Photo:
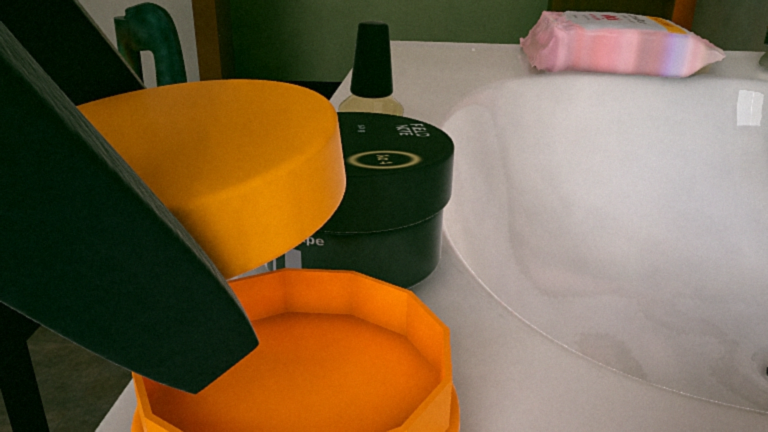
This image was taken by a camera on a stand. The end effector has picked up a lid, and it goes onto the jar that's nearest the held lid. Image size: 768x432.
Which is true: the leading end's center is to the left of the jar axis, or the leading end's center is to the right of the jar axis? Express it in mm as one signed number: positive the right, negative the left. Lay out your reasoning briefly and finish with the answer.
Leading end at (173, 205), jar at (297, 344)
Gap along the axis ≈ 26.3 mm
Pushed straight on, it lands at (187, 310)
Its miss has a component of 105.9 px to the left
Scale that way ≈ 4.66 px/mm
Offset = 105.9 / 4.66 = 22.7 mm
Final answer: -22.7
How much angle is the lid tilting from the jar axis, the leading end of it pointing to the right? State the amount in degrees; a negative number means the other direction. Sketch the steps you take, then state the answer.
Leading end at (173, 205)
10 mm back along its center line: (161, 162)
If it were straight, that would be at (167, 161)
The difference has a component of 5.9 px to the left
At about 5.09 px/mm, that's 5.9 / 5.09 = 1.2 mm
Its rear end leans asin(1.2 / 10) = 7° that way, so its leading end points to the right
Final answer: +7
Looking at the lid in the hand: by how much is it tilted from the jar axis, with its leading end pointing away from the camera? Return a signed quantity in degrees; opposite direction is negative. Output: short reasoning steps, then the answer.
If it were straight, the lid would be seen about 67° from end-on
It's seen about 66° from end-on
Its rear end leans 67 - 66 = 1° nearer to the camera, so its leading end points further from the camera
Final answer: +1
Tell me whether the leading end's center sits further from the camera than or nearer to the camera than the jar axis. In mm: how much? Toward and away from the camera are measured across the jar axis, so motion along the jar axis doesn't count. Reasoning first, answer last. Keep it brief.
Leading end at (173, 205), jar at (297, 344)
Gap along the axis ≈ 26.3 mm
Pushed straight on, it lands at (187, 310)
Its miss has a component of 46.8 px further from the camera
Scale that way ≈ 2.54 px/mm
Offset = 46.8 / 2.54 = 18.4 mm
Final answer: further, 18.4 mm
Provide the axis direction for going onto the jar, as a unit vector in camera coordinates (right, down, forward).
[-0.01, 0.91, 0.42]
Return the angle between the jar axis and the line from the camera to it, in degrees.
55 degrees
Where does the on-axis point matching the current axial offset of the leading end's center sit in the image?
(291, 232)
